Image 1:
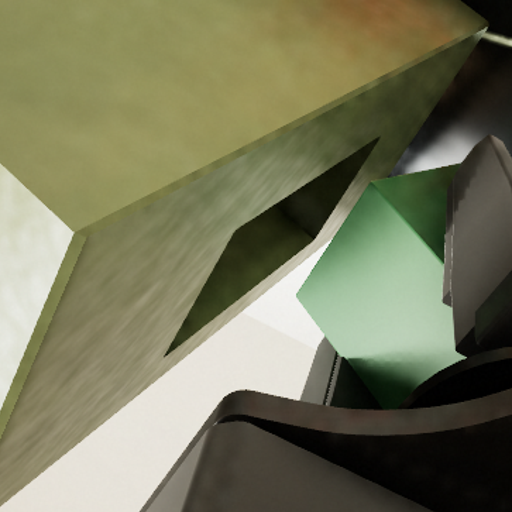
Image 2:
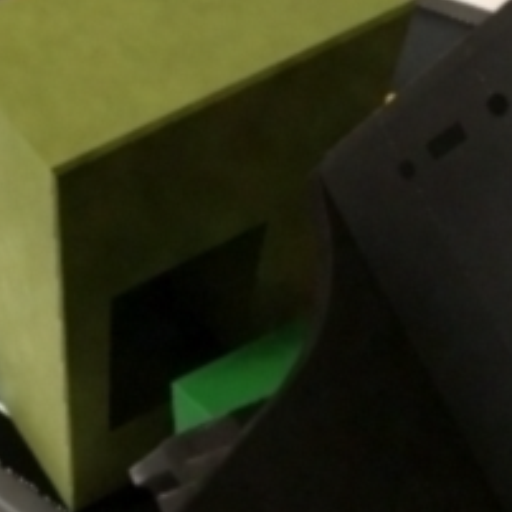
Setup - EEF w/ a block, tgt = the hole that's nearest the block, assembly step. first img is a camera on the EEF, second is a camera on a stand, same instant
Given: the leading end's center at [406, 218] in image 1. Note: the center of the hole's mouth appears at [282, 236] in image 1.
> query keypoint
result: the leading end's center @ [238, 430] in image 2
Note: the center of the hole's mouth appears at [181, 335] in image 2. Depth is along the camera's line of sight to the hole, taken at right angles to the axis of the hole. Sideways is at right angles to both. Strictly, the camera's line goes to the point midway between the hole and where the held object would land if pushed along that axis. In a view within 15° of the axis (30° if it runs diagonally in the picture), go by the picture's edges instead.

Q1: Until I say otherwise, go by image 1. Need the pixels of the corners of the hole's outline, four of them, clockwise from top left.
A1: [234, 230], [382, 133], [314, 240], [162, 359]
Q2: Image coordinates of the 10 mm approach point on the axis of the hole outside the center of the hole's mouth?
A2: [329, 277]
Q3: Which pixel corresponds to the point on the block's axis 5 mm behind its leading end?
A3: [424, 239]
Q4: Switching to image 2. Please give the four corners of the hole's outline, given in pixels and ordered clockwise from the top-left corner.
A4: [110, 298], [268, 219], [236, 365], [108, 432]
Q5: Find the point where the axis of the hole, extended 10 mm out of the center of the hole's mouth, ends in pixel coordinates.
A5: [217, 379]
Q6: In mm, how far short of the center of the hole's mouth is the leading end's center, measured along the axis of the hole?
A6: 12.1 mm
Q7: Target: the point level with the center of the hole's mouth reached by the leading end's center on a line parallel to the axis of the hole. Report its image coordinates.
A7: [197, 380]
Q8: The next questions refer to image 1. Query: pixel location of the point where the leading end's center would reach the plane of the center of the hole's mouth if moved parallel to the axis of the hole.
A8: [353, 174]
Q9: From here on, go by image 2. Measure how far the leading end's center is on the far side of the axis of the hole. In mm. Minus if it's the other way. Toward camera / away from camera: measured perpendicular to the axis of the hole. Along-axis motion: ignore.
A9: +18.8
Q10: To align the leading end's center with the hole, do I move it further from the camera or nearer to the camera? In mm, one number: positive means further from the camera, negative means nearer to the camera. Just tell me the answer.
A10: -18.8
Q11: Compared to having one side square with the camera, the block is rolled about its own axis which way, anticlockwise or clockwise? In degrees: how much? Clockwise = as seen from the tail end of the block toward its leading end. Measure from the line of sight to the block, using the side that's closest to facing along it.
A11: clockwise, 30°
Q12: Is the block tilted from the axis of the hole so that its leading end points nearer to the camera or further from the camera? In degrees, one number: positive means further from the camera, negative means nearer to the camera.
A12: +14
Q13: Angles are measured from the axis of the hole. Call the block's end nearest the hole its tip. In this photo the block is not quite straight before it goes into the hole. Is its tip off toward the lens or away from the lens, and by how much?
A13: Away from the lens, 14°
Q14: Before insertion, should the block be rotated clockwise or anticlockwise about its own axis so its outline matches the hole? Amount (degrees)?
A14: anticlockwise, 3°
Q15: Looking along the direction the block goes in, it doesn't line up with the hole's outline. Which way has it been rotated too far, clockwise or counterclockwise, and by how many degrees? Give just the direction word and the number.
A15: clockwise 3
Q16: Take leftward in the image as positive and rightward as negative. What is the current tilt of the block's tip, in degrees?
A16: 7°
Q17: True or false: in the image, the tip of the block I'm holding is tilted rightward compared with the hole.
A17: False
